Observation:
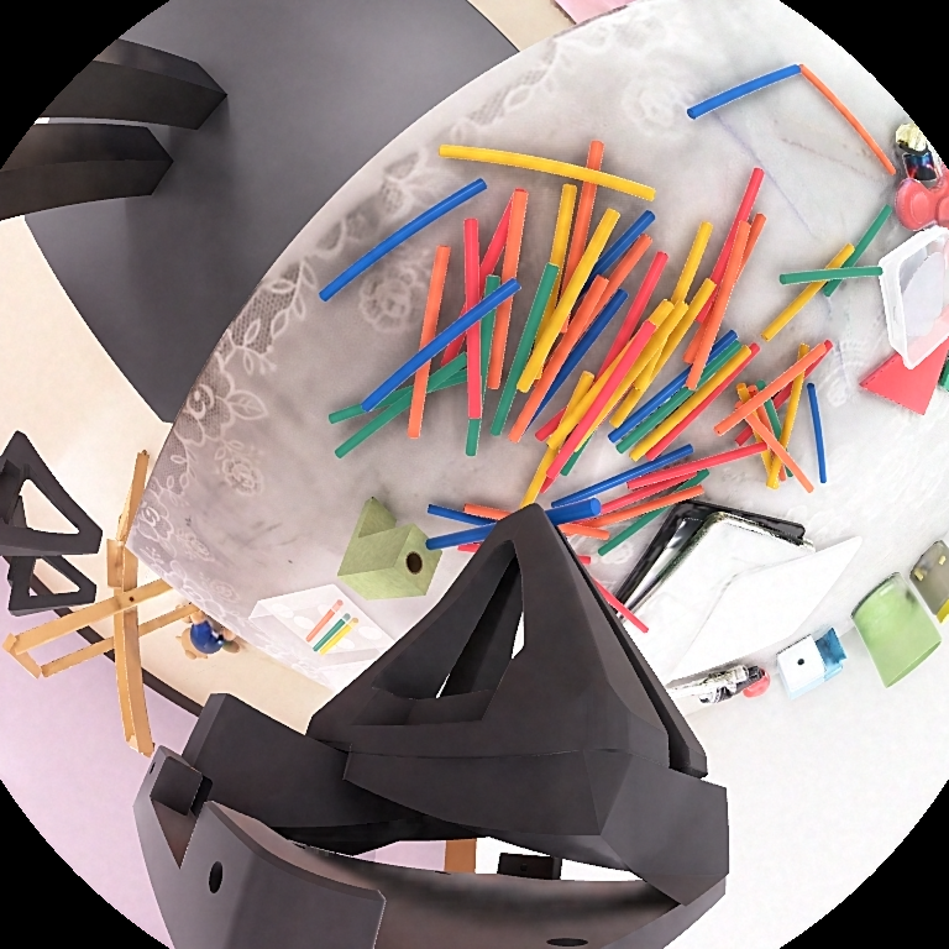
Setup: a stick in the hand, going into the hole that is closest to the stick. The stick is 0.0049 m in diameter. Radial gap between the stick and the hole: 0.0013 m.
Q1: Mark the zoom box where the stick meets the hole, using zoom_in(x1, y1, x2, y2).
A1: zoom_in(370, 490, 510, 630)
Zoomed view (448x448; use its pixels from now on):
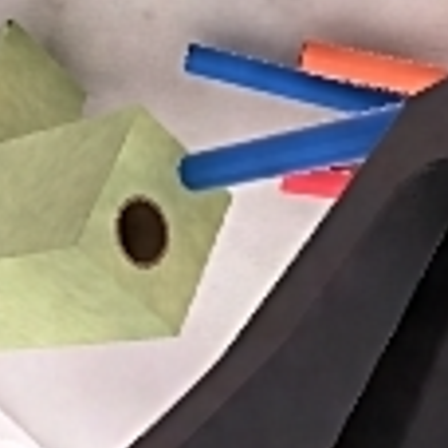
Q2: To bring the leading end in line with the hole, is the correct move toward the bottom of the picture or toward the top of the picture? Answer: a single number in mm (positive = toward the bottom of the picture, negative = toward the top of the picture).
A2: 5.7
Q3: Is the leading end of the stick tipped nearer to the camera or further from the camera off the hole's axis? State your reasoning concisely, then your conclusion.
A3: Leading end at [192, 173]
30 mm back along its center line: [353, 138]
If it were straight, that would be at [390, 127]
The difference has a component of 33.4 px nearer to the camera
At about 5.47 px/mm, that's 33.4 / 5.47 = 6.1 mm
Its back end leans asin(6.1 / 30) = 12° that way, so its leading end points further from the camera
So: Further
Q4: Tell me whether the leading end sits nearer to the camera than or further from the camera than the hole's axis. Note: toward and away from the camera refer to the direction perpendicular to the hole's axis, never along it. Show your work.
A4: Leading end at [192, 173], hole at [142, 231]
Gap along the axis ≈ 0.5 mm
Pushed straight in, it lands at [190, 173]
Its miss has a component of 58.3 px further from the camera
Scale that way ≈ 5.92 px/mm
Offset = 58.3 / 5.92 = 9.8 mm
So: Further
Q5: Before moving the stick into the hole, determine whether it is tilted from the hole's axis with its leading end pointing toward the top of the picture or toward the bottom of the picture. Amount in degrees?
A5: Up, 1°
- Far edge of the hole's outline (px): [165, 226]
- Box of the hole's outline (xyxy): [118, 200, 165, 263]
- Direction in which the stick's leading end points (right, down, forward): [-0.64, 0.26, 0.72]
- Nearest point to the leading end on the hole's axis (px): [145, 231]
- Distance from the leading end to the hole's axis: 11.4 mm
